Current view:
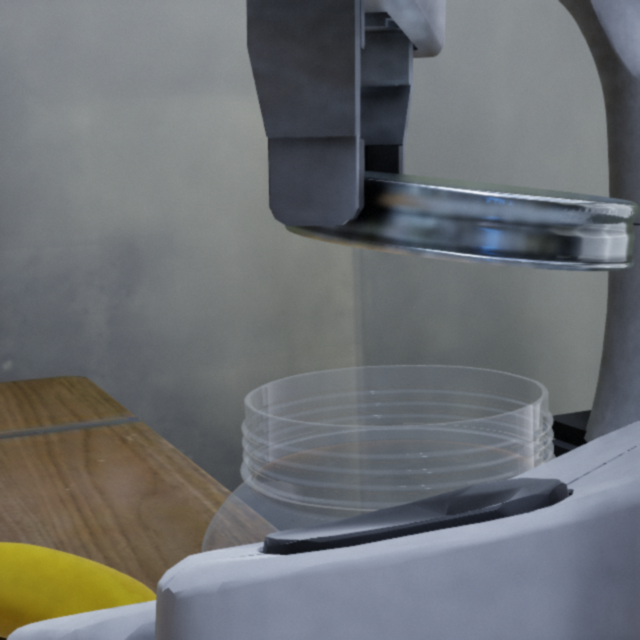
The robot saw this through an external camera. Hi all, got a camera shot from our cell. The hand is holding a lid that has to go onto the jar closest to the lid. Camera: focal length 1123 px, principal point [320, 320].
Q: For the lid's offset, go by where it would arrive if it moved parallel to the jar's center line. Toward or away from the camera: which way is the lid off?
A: Toward the camera
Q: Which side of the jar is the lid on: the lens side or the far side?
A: the lens side
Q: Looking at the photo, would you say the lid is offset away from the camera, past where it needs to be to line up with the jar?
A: No
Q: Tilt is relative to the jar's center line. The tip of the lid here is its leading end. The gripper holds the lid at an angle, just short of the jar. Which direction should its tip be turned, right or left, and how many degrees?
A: Right, 8.0 degrees
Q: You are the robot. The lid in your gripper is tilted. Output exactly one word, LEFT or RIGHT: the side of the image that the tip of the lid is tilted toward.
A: LEFT
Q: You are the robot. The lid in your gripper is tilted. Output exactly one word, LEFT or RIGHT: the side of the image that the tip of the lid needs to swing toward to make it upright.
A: RIGHT
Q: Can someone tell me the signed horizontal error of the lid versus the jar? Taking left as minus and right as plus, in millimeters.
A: +16 mm
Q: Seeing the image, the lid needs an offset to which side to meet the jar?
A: The left
